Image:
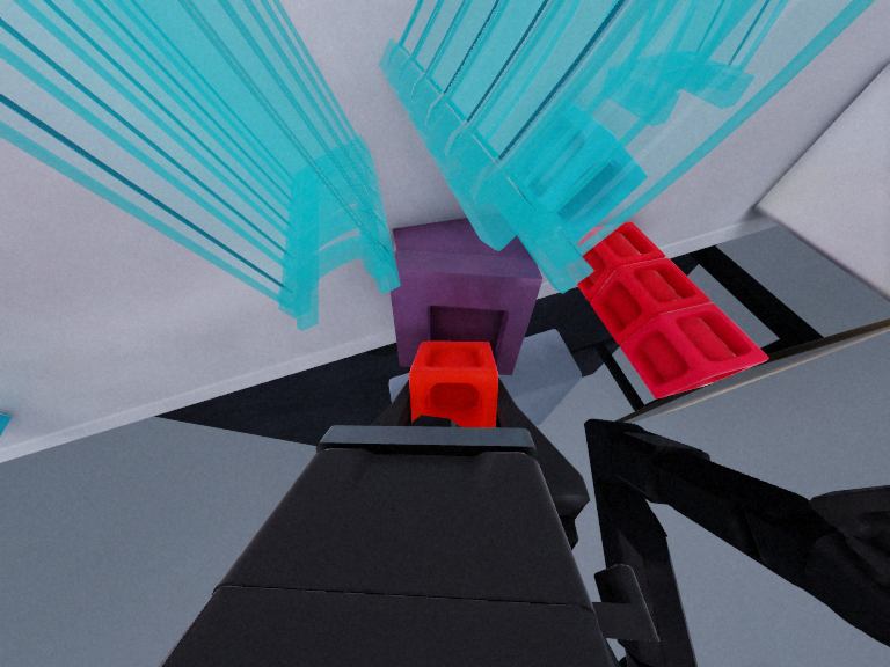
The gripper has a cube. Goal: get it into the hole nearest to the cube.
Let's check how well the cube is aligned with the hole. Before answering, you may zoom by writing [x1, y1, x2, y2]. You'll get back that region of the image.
[370, 260, 560, 450]
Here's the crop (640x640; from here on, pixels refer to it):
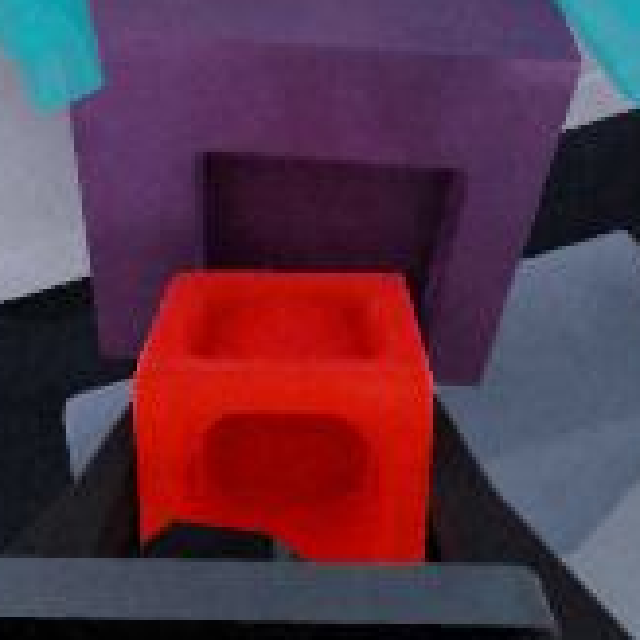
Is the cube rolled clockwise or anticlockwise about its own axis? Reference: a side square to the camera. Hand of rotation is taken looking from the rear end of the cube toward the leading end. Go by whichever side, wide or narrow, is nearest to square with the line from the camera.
Anticlockwise
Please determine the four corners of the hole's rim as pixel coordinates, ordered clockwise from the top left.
[193, 149], [472, 170], [426, 355], [196, 337]
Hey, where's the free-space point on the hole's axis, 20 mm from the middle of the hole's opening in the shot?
[317, 338]
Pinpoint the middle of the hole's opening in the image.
[320, 262]
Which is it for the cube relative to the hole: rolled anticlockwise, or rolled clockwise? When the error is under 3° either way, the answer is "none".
Anticlockwise
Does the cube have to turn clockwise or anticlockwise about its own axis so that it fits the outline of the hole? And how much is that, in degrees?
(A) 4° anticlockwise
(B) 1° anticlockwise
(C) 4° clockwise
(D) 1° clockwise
C
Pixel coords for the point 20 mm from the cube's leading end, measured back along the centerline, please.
[285, 425]
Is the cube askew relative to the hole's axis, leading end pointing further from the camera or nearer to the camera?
Further
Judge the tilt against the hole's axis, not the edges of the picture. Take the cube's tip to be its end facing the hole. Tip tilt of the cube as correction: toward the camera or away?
As correction, the tip should be tilted 23° toward the camera.
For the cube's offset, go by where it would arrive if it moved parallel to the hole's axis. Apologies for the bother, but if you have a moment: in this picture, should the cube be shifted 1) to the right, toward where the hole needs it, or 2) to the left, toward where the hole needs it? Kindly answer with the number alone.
1
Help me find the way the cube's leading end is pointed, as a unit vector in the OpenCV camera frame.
[0.06, -0.33, 0.94]
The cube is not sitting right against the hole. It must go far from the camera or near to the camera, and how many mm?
Near to the camera, by 19.3 mm.
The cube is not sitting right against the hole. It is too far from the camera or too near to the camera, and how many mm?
Too far from the camera, by 19.3 mm.
